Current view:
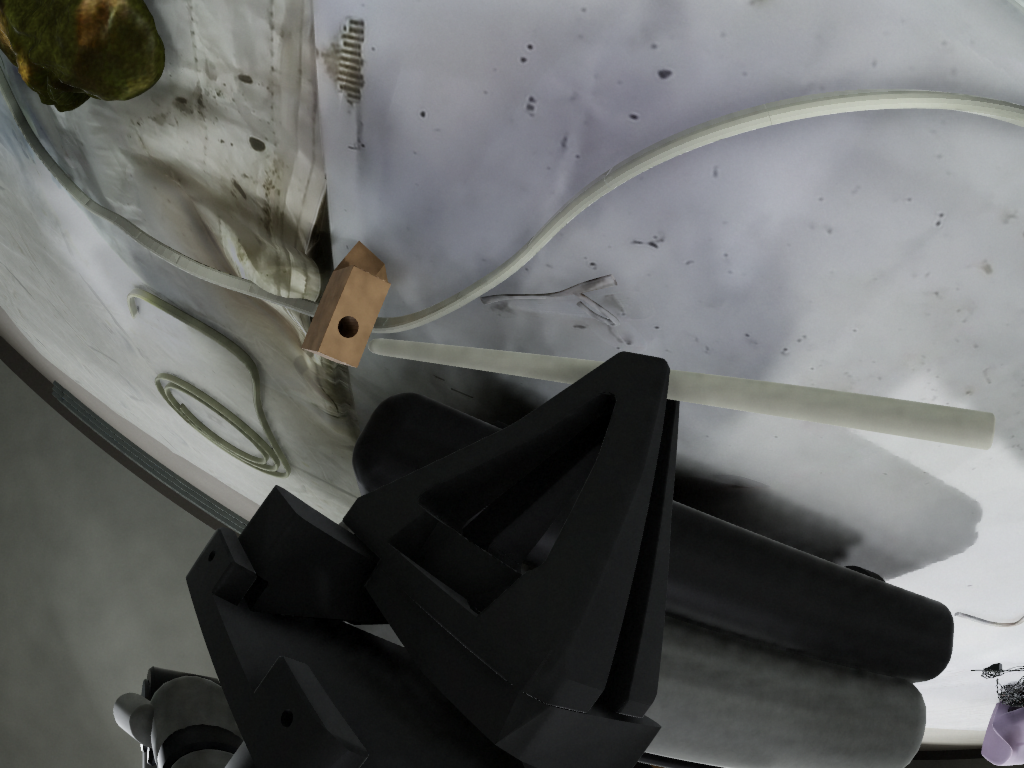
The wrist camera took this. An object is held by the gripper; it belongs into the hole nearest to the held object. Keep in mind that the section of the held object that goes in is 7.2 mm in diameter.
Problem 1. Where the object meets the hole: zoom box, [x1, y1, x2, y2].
[320, 290, 420, 390]
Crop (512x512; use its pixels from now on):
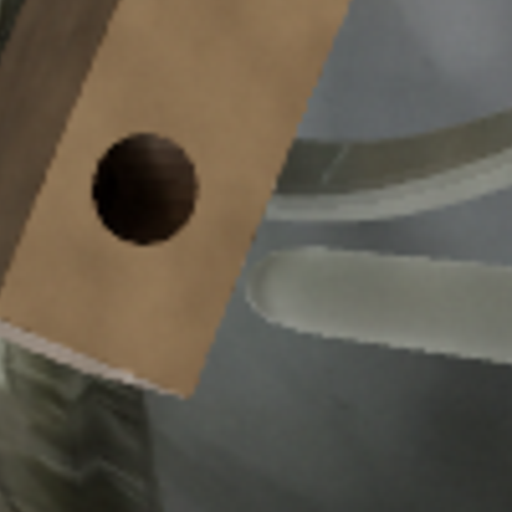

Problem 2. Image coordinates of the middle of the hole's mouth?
[145, 189]

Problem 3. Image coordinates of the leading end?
[265, 284]

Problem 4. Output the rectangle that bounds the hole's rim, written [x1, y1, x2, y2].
[92, 133, 198, 244]

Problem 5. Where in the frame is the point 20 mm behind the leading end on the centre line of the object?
[384, 299]

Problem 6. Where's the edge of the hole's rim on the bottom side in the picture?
[140, 245]

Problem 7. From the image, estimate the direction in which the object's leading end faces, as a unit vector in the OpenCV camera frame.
[-0.70, -0.12, 0.71]

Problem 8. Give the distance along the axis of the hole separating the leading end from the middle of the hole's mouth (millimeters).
21.2 mm

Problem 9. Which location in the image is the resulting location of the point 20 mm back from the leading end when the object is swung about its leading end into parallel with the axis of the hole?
[351, 295]

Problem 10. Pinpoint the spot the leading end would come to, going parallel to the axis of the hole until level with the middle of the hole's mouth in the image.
[188, 275]

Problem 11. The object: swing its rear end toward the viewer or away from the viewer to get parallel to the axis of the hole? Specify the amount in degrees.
Toward, 9°

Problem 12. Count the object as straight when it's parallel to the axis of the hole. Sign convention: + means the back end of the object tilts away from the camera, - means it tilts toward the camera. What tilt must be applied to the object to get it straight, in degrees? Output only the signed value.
-9

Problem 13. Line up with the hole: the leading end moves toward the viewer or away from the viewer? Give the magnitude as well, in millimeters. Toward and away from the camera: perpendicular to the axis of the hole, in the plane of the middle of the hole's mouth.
Toward, 5.1 mm

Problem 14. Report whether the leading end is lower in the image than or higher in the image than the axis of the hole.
Lower

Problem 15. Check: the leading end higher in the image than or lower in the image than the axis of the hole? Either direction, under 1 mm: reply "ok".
Lower
